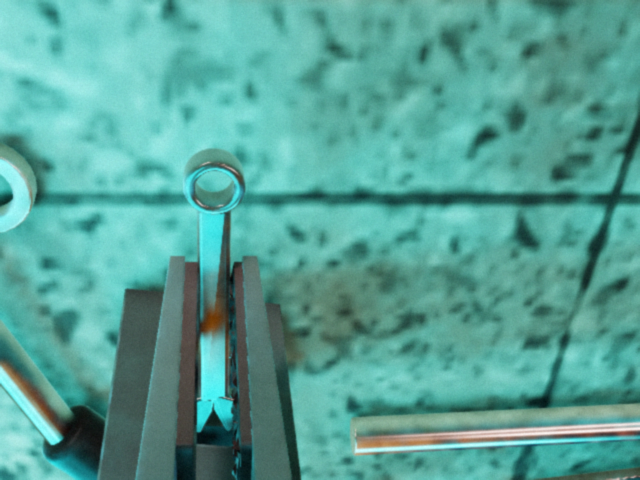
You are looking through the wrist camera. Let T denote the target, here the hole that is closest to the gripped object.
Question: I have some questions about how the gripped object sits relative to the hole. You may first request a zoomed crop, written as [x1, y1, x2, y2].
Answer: [110, 250, 340, 480]
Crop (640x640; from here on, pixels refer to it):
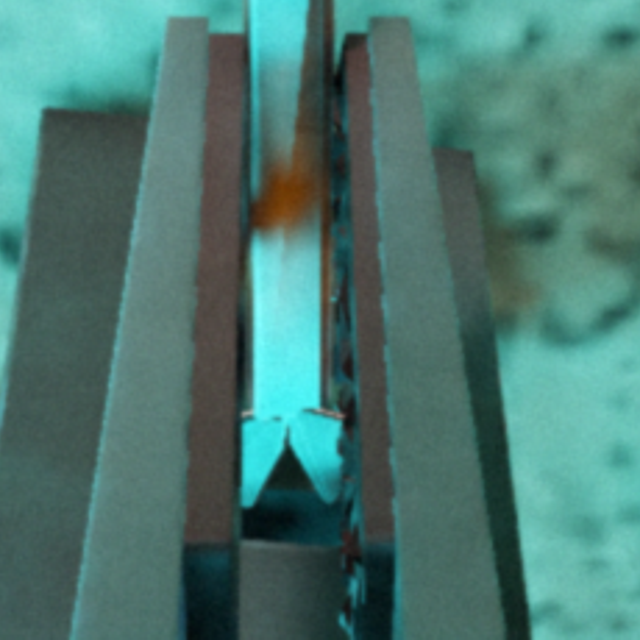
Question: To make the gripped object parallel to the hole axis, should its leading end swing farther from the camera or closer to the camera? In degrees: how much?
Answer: 0°
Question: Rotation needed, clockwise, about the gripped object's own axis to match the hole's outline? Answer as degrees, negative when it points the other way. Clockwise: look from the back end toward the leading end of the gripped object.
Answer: 1
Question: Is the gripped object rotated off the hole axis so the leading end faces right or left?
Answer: Right
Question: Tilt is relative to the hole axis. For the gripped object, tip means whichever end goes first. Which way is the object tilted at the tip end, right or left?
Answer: Right
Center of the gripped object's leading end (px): (287, 490)
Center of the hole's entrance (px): (318, 517)
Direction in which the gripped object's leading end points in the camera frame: [-0.08, 0.84, 0.54]
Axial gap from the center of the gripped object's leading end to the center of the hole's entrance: 1.7 mm
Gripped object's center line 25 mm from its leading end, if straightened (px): (330, 298)
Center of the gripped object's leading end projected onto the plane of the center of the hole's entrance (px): (285, 502)
